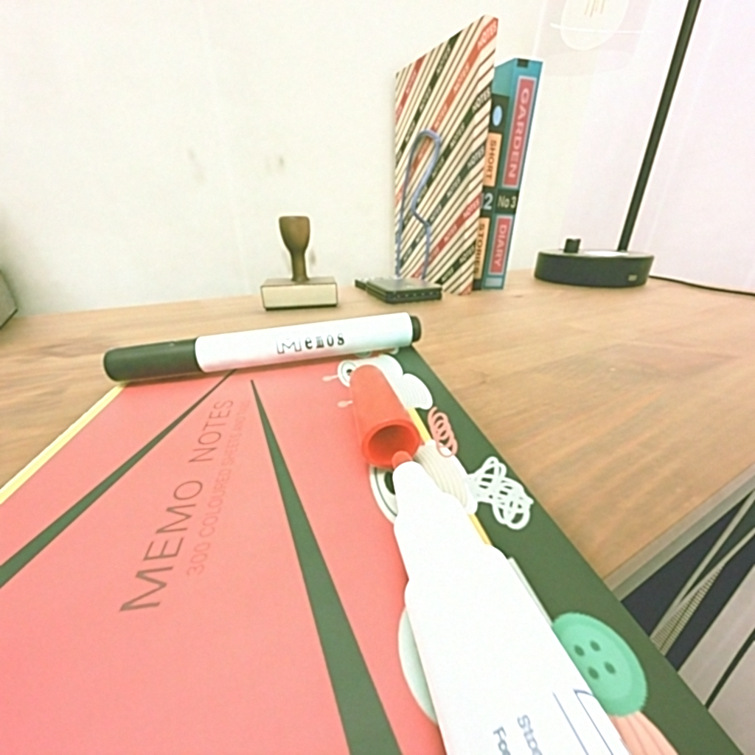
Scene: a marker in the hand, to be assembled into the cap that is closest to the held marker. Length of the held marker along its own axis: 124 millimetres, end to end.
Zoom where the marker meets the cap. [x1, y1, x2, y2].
[280, 360, 540, 620]
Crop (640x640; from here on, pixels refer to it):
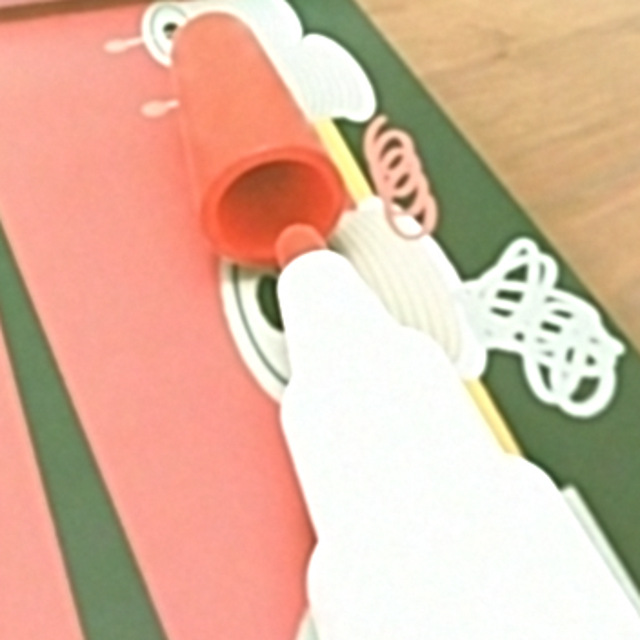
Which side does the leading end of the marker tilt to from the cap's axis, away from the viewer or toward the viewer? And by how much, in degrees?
away, 3 degrees
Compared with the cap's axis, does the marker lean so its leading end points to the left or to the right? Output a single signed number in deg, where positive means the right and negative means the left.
-1
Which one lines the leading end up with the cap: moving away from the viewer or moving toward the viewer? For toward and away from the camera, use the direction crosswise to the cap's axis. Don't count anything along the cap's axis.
away
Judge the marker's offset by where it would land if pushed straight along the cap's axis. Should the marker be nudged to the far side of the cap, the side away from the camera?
Yes
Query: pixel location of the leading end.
(295, 239)
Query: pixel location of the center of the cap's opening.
(275, 209)
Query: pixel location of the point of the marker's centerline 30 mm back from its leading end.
(442, 566)
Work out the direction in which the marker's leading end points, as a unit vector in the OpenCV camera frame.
[-0.21, -0.39, 0.90]
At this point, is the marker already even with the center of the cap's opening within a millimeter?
no
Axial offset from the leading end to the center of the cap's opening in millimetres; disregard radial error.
9 mm
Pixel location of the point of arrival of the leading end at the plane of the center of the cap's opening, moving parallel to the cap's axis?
(271, 178)
